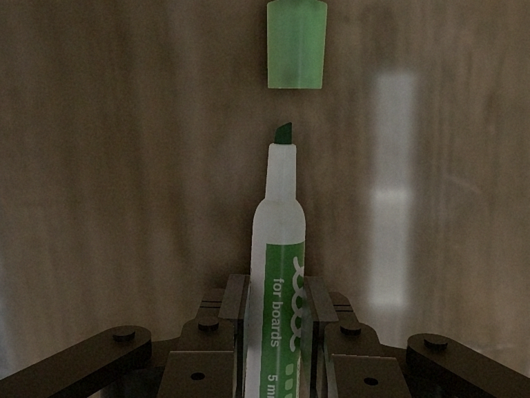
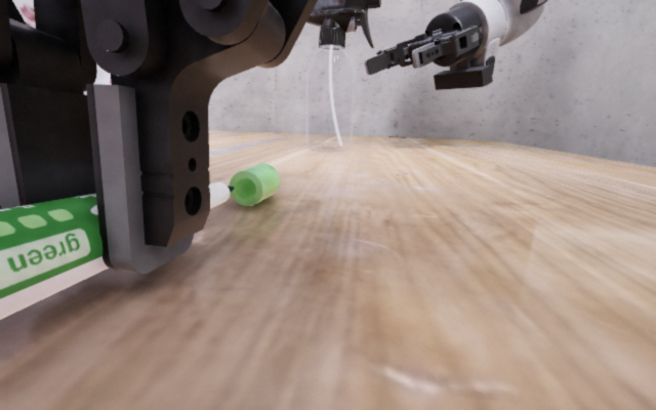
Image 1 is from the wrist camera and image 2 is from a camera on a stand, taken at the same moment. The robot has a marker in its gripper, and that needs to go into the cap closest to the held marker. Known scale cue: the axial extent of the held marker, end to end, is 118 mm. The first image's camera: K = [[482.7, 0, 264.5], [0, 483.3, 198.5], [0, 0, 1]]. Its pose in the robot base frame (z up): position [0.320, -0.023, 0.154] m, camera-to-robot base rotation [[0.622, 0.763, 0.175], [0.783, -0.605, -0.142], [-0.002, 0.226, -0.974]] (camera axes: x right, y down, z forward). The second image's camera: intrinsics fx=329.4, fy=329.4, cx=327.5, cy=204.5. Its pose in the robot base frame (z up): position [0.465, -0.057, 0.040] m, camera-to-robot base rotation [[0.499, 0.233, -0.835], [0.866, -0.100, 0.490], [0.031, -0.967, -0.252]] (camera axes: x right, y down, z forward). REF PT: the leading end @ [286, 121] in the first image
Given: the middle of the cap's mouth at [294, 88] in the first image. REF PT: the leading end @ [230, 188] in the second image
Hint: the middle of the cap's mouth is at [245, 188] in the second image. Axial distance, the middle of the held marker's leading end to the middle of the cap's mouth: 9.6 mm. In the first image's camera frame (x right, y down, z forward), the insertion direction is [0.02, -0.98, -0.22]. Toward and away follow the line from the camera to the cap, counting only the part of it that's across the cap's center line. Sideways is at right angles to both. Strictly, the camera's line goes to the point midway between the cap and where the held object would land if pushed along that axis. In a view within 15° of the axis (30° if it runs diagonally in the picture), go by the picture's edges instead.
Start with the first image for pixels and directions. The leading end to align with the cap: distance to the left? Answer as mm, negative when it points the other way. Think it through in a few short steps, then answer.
Leading end at [286, 121], cap at [294, 88]
Gap along the axis ≈ 9.6 mm
Pushed straight in, it lands at [287, 88]
Its miss has a component of 7.3 px to the left
Scale that way ≈ 3.45 px/mm
Offset = 7.3 / 3.45 = 2.1 mm
Answer: -2.1
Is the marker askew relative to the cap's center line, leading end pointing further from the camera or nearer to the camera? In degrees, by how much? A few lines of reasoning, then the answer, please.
If it were straight, the marker would be seen about 94° from end-on
It's seen about 91° from end-on
Its tail end leans 94 - 91 = 3° nearer to the camera, so its leading end points further from the camera
Answer: 3° further
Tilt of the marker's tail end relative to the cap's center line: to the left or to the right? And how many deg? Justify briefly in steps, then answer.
Leading end at [286, 121]
50 mm back along its center line: [279, 284]
If it were straight, that would be at [282, 281]
The difference has a component of 3.1 px to the left
At about 3.19 px/mm, that's 3.1 / 3.19 = 1.0 mm
Its tail end leans asin(1.0 / 50) = 1° that way, so its leading end points to the right
Answer: 1° left
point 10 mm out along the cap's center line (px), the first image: [293, 122]
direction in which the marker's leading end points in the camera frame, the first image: [0.04, -0.98, -0.18]
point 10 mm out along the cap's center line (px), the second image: [235, 193]
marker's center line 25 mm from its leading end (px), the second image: [196, 199]
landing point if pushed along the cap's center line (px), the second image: [240, 184]
